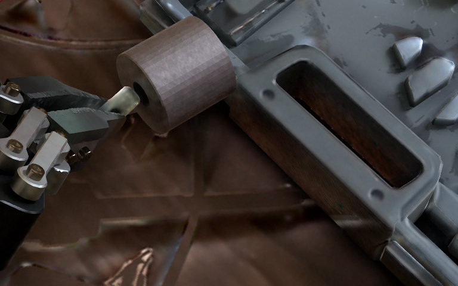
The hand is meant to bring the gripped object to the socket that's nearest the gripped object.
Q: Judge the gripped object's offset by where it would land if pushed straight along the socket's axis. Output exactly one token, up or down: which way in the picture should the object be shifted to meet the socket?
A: down
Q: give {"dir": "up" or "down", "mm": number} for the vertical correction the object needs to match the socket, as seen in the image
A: {"dir": "down", "mm": 1.8}
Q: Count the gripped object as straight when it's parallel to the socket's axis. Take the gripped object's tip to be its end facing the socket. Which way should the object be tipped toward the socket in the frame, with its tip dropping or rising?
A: dropping
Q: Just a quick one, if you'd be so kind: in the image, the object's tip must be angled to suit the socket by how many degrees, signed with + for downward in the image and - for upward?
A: +11.4°
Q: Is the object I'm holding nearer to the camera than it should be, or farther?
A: It's farther than it should be.
